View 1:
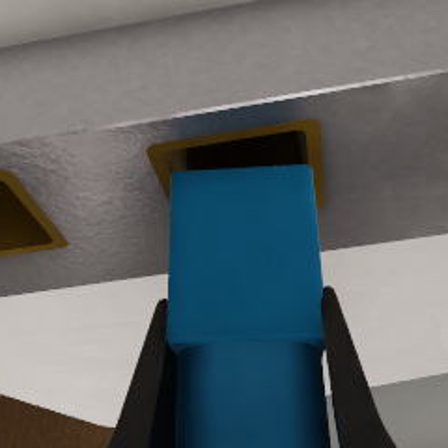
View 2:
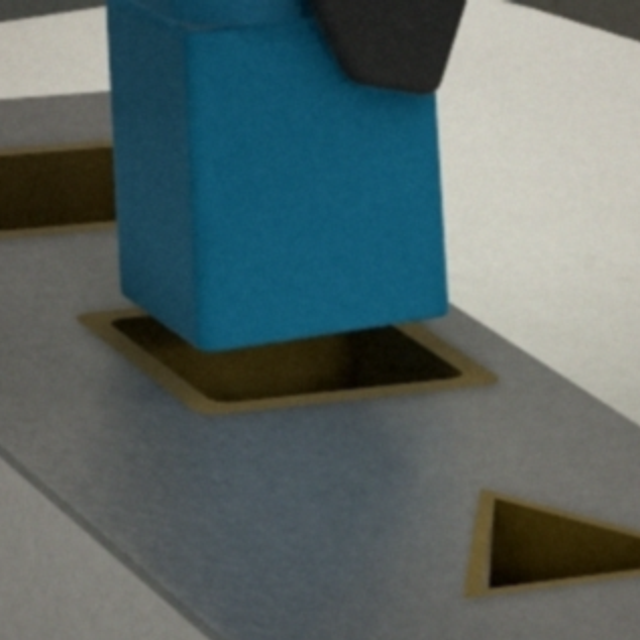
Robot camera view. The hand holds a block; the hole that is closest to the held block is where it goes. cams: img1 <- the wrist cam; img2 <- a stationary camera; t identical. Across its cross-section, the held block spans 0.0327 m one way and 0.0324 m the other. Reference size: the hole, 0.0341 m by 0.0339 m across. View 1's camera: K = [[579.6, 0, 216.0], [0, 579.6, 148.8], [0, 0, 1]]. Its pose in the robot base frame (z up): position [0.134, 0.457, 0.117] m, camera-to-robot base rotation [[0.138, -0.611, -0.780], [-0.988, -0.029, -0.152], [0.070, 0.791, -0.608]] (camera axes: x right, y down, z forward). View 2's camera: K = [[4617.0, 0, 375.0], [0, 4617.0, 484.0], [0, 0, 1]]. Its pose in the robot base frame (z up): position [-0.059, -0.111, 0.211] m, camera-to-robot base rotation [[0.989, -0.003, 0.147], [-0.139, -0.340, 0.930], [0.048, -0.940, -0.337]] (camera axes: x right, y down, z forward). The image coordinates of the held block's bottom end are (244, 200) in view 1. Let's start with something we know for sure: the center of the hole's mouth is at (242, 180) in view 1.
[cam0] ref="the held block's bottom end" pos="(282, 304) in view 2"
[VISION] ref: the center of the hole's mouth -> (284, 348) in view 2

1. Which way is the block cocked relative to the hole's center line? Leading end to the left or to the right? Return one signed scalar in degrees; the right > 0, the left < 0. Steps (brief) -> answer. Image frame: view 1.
Leading end at (244, 200)
50 mm back along its center line: (252, 417)
If it were straight, that would be at (269, 413)
The difference has a component of 17.4 px to the left
At about 4.97 px/mm, that's 17.4 / 4.97 = 3.5 mm
Its rear end leans asin(3.5 / 50) = 4° that way, so its leading end points to the right
So: 4
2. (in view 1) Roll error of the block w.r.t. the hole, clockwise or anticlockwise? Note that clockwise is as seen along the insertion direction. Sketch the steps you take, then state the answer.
Across its leading end, its midline runs from (179, 203) to (309, 196)
Matched to the hole, that would run from (180, 205) to (309, 194)
So it's rolled about 4° clockwise
So: Clockwise
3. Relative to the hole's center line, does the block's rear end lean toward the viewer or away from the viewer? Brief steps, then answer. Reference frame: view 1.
If it were straight, the block would be seen about 58° from end-on
It's seen about 62° from end-on
Its rear end leans 62 - 58 = 4° away from the viewer, so its leading end points toward the viewer
So: Away
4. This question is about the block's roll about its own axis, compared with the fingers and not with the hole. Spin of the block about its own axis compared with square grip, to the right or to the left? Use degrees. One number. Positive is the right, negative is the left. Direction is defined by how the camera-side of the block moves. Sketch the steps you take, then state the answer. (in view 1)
Across its leading end, its midline runs from (179, 203) to (309, 196)
Square in the fingers, that would run from (180, 206) to (309, 193)
So it's rolled about 6° to the right
So: 6
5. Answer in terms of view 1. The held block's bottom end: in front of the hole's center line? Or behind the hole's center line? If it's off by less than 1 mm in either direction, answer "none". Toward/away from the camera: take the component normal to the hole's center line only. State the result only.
none
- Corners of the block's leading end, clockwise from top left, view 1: (169, 171), (312, 162), (307, 224), (188, 230)
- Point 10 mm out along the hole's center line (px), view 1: (246, 213)
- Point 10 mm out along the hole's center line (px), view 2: (288, 270)
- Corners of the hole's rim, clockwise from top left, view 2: (105, 320), (349, 296), (469, 376), (215, 404)
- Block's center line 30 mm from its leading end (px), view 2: (269, 65)
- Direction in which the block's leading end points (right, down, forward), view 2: [0.05, 0.95, 0.30]
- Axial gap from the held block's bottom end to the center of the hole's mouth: 5.7 mm
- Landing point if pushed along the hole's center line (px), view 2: (280, 348)
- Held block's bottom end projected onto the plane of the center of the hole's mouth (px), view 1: (241, 181)
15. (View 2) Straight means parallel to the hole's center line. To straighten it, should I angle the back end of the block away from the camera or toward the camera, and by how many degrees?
Toward the camera, 2 degrees
